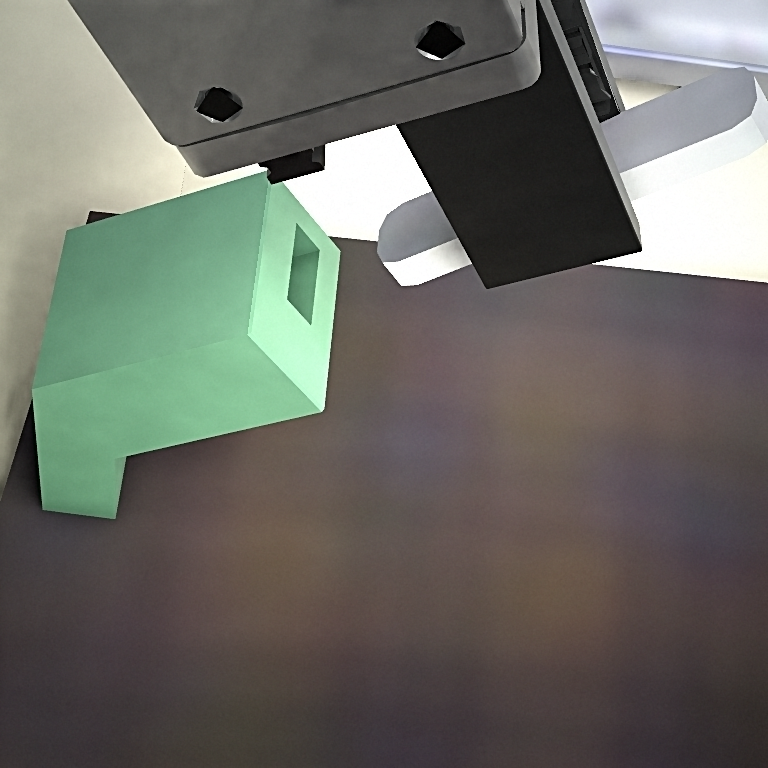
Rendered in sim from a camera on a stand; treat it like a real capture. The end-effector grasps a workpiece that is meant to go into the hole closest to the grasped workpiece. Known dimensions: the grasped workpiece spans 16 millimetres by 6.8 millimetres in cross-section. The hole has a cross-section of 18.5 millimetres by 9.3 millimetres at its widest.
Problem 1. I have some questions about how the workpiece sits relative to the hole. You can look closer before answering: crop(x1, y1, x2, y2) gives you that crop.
crop(260, 200, 520, 460)
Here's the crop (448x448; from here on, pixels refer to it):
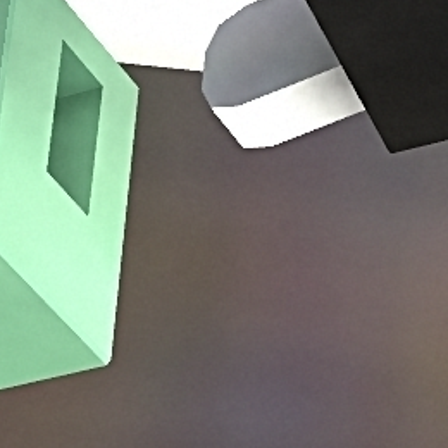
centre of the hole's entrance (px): (75, 127)
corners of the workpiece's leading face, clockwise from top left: (206, 29), (238, 69), (232, 152), (199, 112)
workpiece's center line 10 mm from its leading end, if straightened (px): (301, 68)
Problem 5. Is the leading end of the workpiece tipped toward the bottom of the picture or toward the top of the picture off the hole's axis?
down
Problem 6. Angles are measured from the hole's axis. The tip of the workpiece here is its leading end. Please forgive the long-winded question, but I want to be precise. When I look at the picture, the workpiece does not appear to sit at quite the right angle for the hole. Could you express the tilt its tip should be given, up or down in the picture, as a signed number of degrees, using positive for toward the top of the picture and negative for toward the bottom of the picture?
+6.4°
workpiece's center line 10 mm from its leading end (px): (298, 58)
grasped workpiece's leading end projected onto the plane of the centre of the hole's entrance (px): (77, 128)
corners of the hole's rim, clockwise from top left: (62, 39), (102, 86), (88, 217), (46, 171)
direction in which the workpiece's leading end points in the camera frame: [-0.85, 0.31, 0.42]
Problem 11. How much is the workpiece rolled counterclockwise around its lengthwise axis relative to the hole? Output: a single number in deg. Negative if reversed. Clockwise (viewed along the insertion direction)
-7.0
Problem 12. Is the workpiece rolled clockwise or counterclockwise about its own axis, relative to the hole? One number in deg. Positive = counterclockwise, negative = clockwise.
-7.0
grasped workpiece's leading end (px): (219, 90)
